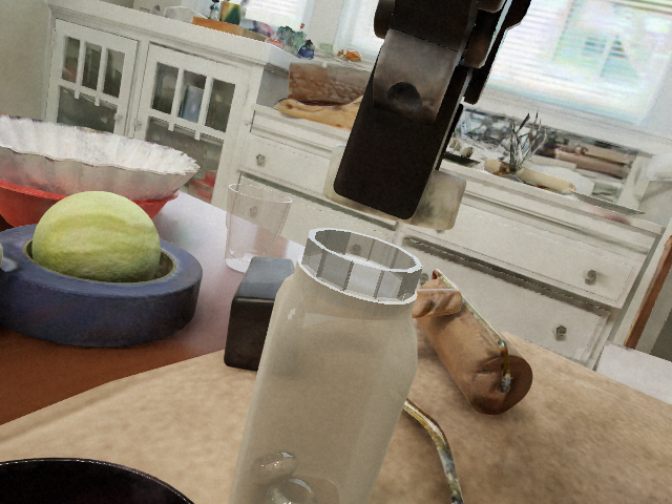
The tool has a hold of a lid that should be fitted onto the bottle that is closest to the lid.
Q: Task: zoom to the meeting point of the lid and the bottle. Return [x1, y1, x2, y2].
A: [230, 110, 500, 380]
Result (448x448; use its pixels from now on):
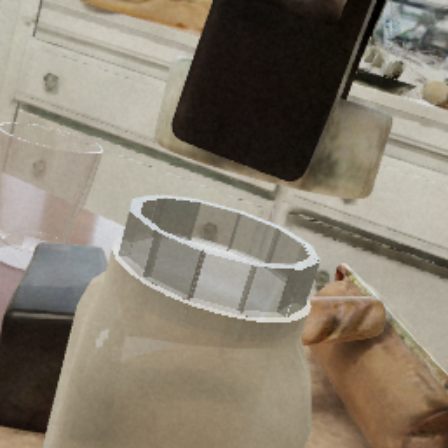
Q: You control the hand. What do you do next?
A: Swing the lid's top 5° closer to the camera, pivoting on its leading end. Move the lid 2.8 mm left and 6.1 mm closer to the camera. Then push it straight on.
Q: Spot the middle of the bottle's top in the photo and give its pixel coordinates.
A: [224, 228]
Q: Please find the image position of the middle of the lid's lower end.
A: [259, 169]
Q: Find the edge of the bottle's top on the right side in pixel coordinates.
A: [320, 257]
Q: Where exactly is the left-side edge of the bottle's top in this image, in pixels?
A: [130, 200]
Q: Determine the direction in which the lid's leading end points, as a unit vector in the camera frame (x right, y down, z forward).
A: [-0.24, 0.95, 0.19]
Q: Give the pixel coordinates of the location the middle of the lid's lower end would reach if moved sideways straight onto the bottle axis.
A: [242, 170]
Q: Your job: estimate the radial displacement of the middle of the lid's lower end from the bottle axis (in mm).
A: 6.7
